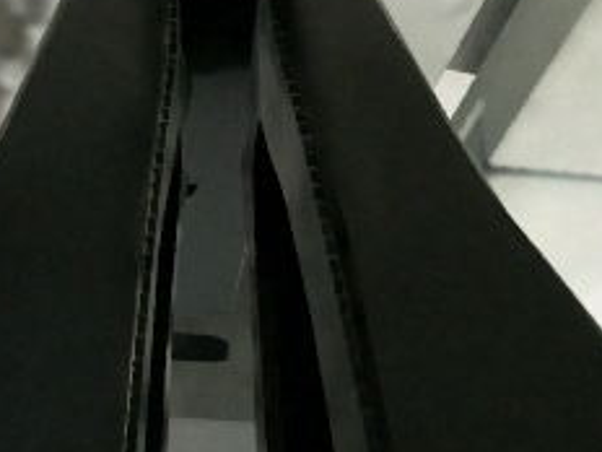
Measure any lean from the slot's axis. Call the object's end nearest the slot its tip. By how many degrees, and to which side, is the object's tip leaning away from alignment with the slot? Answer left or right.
6 degrees, right

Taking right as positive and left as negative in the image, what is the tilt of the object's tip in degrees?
6°

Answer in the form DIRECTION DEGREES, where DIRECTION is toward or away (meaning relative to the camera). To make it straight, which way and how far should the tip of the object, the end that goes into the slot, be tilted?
toward 11
